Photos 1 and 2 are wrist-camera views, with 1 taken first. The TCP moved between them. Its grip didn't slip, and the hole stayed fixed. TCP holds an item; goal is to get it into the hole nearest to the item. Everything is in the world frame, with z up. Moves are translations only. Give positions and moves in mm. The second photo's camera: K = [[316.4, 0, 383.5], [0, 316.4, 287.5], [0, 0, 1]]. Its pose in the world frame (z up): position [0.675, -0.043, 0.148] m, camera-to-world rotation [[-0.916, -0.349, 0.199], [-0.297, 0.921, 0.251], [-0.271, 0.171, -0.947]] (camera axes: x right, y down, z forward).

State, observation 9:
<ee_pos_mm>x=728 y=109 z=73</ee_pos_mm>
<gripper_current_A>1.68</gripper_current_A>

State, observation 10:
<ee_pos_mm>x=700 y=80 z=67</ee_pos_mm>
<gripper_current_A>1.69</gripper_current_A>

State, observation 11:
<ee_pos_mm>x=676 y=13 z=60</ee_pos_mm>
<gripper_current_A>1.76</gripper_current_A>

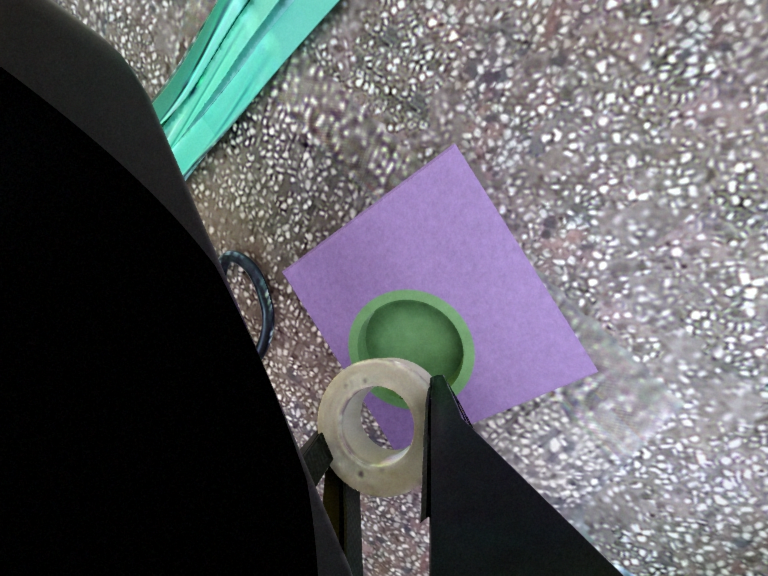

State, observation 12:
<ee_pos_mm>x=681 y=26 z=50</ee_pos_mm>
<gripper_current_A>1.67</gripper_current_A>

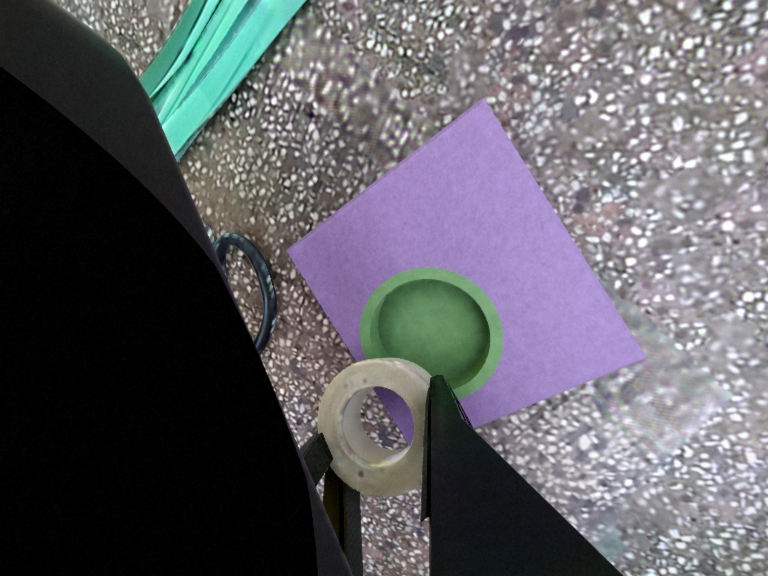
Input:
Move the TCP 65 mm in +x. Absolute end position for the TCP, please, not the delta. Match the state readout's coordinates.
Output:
x=746 y=26 z=50
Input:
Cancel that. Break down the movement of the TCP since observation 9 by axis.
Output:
x=-47 y=-83 z=-23
